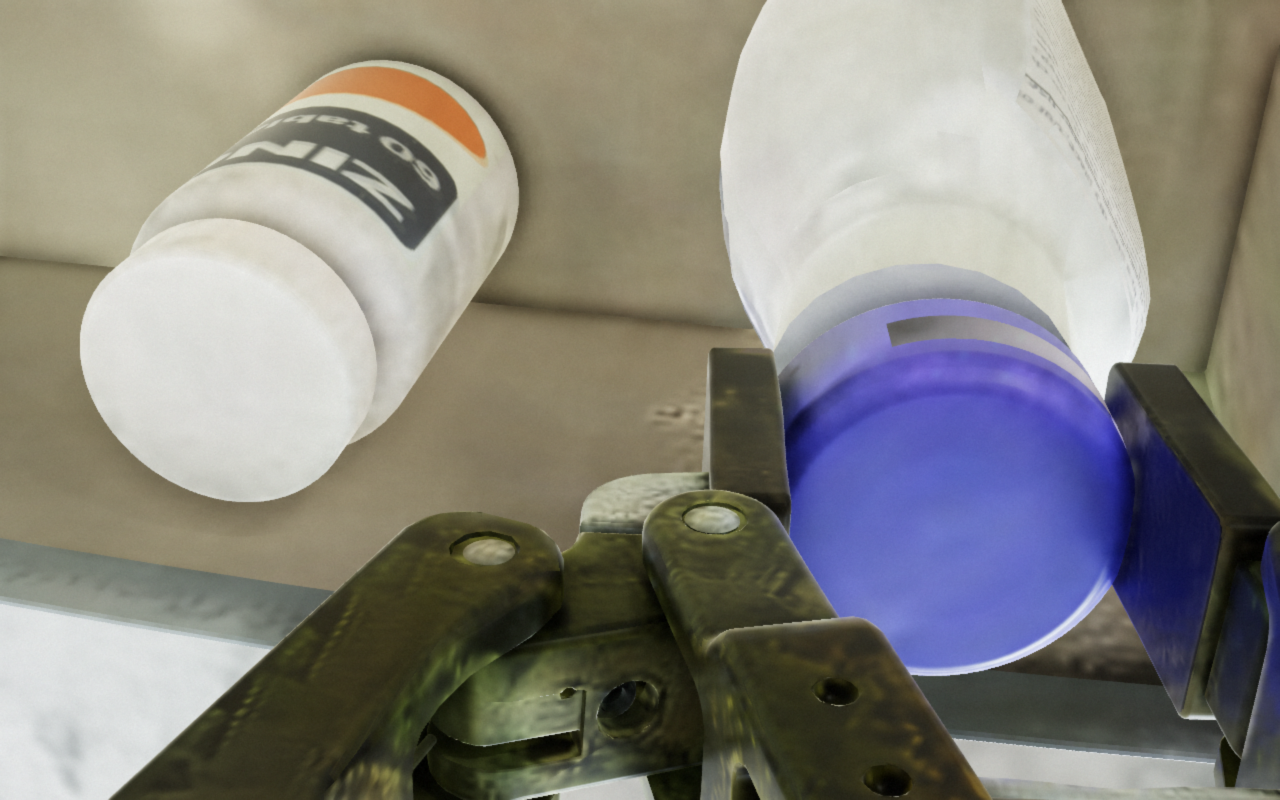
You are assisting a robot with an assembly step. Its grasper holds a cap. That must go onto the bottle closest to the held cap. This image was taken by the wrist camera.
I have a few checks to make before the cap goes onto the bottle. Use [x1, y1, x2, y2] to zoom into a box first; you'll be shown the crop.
[590, 110, 1200, 720]
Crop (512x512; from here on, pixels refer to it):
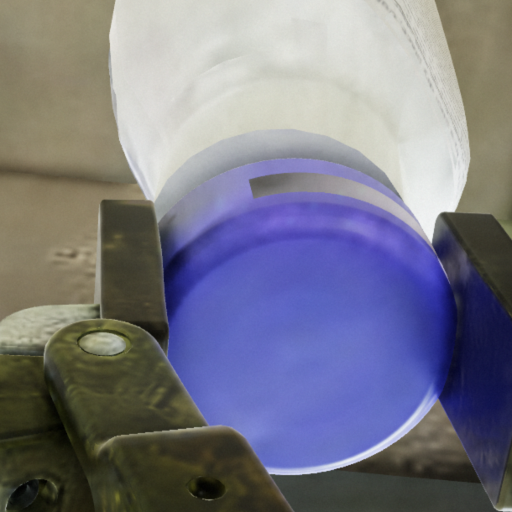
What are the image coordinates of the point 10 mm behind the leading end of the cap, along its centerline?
(291, 326)
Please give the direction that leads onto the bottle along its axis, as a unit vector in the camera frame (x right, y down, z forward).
[0.19, -0.48, 0.86]
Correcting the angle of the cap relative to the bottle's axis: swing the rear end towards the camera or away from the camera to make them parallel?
away
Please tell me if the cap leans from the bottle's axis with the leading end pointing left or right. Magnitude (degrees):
9° left
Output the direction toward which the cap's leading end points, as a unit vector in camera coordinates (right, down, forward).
[0.04, -0.45, 0.89]
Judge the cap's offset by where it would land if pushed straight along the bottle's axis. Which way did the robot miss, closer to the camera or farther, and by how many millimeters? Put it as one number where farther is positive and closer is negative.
+3.0 mm
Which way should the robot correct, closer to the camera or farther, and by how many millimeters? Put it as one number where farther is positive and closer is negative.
-3.0 mm
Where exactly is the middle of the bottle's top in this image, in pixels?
(277, 247)
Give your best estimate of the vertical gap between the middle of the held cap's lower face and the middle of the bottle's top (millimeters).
5.9
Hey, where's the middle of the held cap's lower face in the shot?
(281, 288)
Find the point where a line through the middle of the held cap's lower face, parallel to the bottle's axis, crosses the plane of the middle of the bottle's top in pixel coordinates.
(282, 267)
